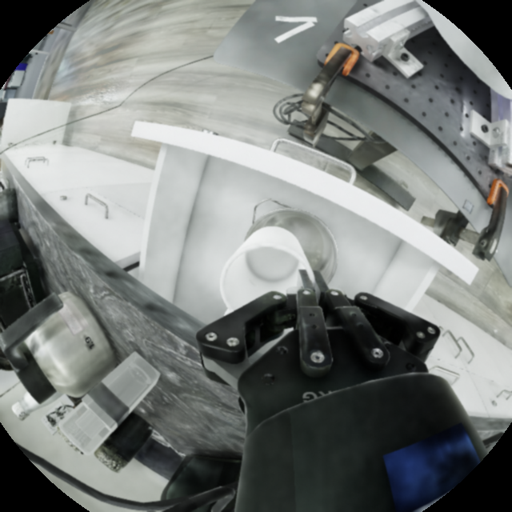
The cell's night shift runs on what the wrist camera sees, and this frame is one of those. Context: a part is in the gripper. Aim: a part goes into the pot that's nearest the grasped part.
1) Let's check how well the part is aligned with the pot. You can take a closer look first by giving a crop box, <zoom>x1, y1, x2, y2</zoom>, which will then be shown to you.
<zoom>170, 150, 370, 350</zoom>
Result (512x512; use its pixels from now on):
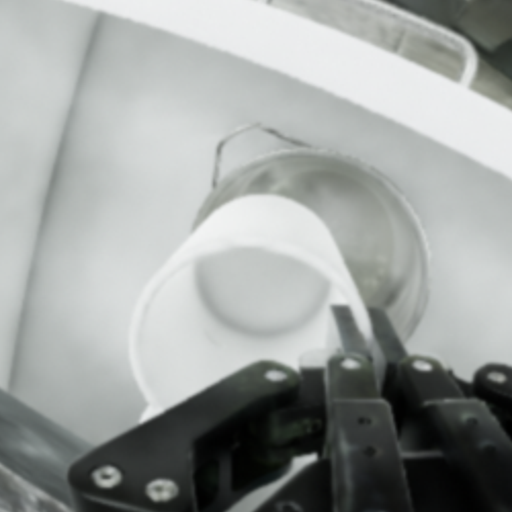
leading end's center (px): (263, 268)
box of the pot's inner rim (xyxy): [194, 157, 422, 377]
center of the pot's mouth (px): (305, 274)
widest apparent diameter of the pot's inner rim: 231 px
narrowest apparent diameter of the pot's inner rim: 218 px
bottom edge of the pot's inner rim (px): (298, 377)
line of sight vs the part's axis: 18.4°
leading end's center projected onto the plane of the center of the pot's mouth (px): (276, 250)
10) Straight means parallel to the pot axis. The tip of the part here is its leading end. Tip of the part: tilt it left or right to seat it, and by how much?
Right by 10.4°
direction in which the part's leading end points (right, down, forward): [0.12, -0.32, 0.94]
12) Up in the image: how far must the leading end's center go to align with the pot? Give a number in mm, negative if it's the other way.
-10.5
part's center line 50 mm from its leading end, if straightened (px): (230, 310)
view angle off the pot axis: 19.9°
